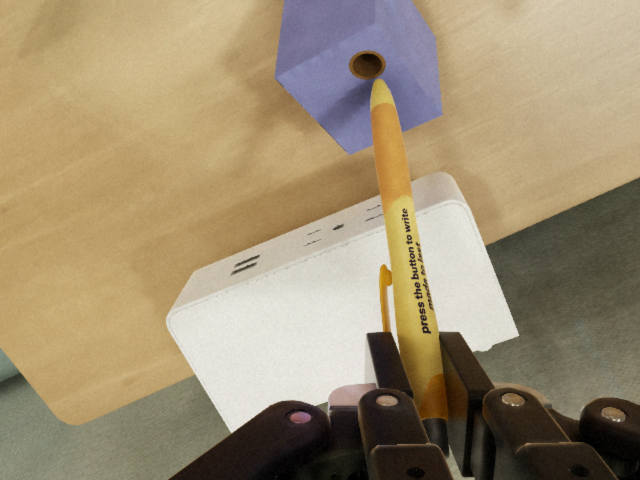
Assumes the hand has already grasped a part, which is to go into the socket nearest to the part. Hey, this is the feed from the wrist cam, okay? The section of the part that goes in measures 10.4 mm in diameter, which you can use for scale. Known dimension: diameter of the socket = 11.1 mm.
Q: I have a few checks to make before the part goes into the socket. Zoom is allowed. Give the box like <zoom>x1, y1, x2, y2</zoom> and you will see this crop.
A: <zoom>310, 20, 450, 160</zoom>
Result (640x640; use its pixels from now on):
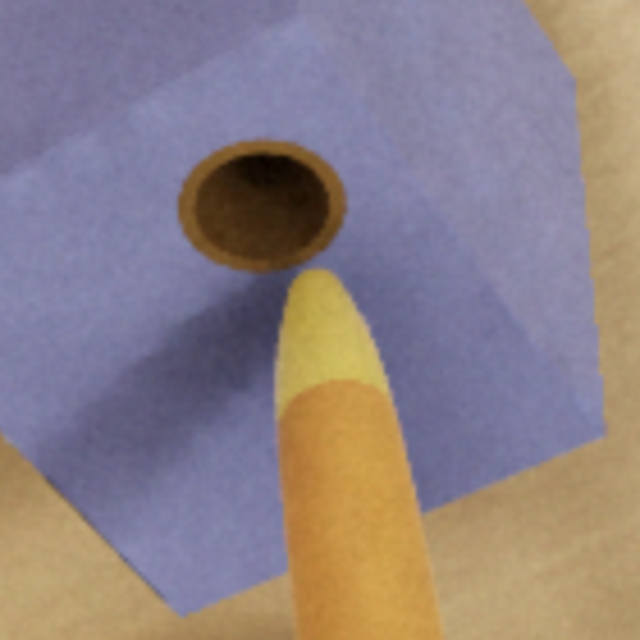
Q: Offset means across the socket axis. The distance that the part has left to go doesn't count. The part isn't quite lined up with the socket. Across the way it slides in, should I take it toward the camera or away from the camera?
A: toward
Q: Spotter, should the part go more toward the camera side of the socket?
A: Yes
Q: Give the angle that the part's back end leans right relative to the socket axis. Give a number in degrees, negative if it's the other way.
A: 5
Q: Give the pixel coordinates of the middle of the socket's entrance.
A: (261, 207)
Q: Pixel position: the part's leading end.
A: (314, 285)
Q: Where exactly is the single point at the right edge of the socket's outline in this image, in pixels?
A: (330, 205)
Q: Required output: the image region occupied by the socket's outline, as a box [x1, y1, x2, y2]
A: [194, 153, 329, 259]
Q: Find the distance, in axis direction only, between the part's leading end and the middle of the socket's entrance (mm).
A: 3.1 mm
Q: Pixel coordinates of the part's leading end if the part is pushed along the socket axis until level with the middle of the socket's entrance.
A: (314, 260)
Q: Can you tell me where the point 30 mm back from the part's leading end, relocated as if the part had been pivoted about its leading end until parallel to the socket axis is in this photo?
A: (318, 556)
